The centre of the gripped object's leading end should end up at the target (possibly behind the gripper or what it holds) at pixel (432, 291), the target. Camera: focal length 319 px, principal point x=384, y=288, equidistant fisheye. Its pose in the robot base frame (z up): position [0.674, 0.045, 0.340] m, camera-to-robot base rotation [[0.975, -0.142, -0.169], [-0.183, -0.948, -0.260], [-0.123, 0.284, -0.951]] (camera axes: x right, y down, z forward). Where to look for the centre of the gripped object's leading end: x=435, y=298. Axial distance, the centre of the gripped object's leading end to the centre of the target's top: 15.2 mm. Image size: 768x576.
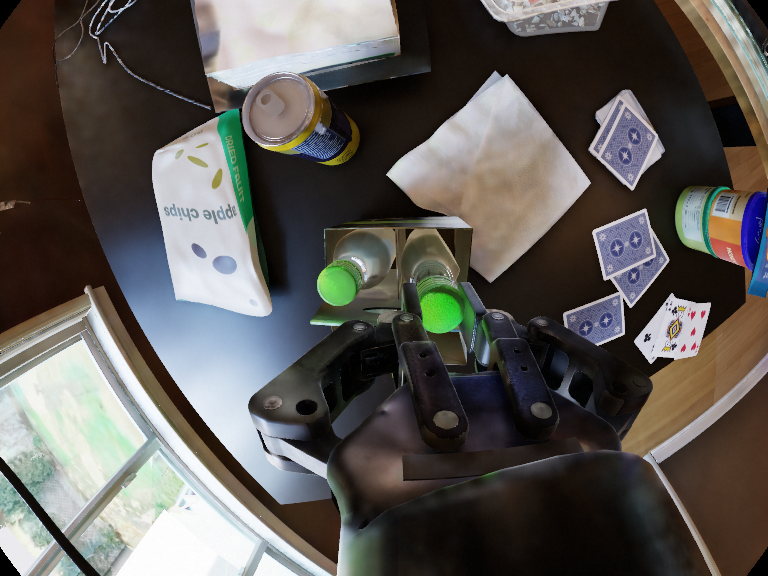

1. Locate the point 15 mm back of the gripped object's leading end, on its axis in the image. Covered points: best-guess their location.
x=440, y=309
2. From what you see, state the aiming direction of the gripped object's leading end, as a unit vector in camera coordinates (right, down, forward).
[-0.01, -0.32, 0.95]
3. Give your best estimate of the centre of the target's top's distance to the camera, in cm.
18.6 cm
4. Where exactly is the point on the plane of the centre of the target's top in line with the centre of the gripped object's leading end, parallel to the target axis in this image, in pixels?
x=434, y=290
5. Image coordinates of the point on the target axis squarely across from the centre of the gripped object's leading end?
x=432, y=300
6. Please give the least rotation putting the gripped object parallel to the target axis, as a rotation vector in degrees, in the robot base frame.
[-4, -7, 0]
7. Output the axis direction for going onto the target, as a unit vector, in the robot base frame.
[0.00, 0.00, -1.00]
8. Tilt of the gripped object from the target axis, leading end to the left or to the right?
left
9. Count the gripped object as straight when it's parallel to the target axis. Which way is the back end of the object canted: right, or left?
It's canted right.
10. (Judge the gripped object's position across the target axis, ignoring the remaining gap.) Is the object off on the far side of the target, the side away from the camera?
No
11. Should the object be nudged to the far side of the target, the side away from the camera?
Yes
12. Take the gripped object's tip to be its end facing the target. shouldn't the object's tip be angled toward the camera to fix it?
no
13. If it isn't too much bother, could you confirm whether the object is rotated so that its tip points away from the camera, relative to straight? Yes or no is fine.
No
